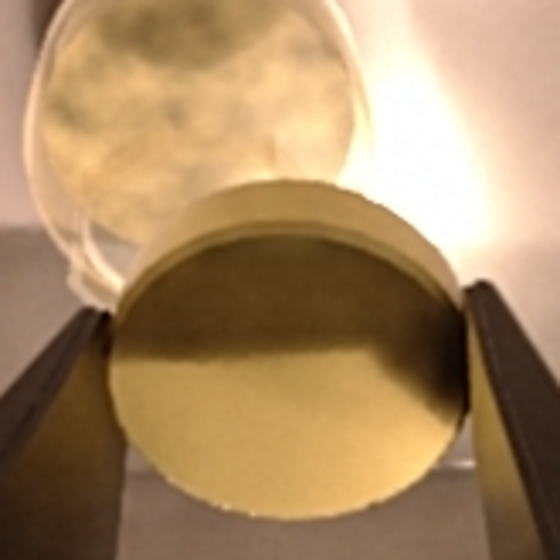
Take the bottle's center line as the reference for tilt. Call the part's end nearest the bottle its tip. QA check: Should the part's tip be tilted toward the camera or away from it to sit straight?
The tip should be tilted 8° toward the camera.
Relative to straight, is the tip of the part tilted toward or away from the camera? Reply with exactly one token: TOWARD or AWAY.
AWAY
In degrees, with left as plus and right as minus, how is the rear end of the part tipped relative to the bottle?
+6°
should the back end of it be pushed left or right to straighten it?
right
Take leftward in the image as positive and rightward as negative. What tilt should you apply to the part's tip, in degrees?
6°
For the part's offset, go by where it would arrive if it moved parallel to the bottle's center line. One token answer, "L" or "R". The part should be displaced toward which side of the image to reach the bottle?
L
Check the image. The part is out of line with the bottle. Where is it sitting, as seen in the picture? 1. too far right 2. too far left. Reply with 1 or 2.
1
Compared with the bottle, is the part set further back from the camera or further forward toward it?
Further back
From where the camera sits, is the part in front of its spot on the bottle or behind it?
behind
